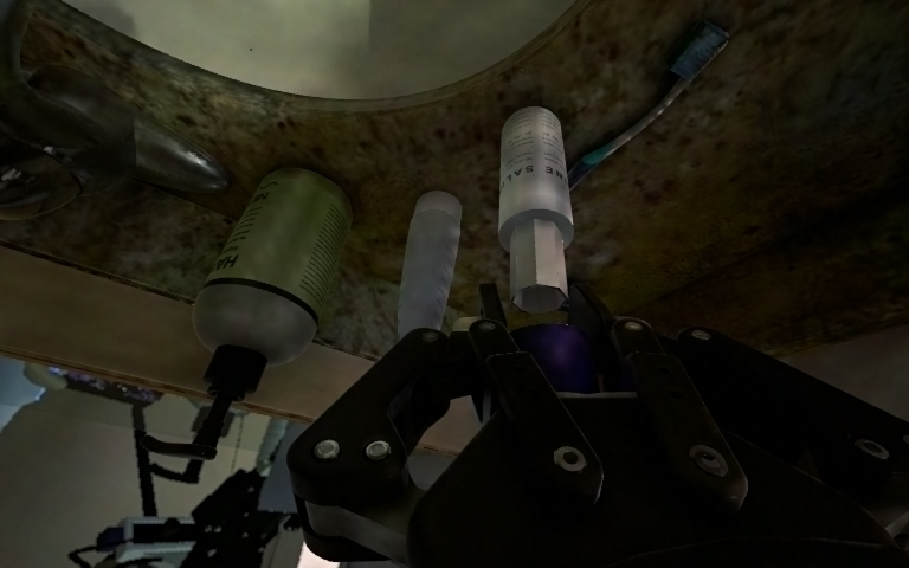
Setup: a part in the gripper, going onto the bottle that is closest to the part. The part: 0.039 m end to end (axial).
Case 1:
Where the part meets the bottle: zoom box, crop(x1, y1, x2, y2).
crop(490, 200, 660, 370)
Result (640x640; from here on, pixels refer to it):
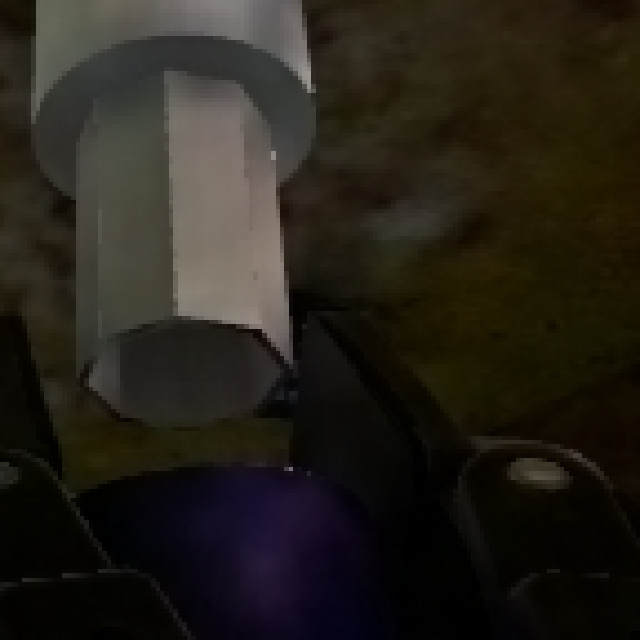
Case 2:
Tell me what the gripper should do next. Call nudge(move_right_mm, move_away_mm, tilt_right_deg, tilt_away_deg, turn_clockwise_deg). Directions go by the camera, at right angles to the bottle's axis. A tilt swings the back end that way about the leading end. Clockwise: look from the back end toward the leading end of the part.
nudge(-0.4, -0.1, -4, 0, 0)
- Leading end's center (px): (196, 545)
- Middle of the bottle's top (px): (184, 377)
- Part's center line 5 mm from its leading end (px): (202, 590)
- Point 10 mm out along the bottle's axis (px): (188, 455)
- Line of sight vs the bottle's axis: 57°
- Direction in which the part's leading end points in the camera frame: [0.01, -0.81, 0.59]
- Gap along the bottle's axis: 20.8 mm
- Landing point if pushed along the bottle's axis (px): (187, 377)
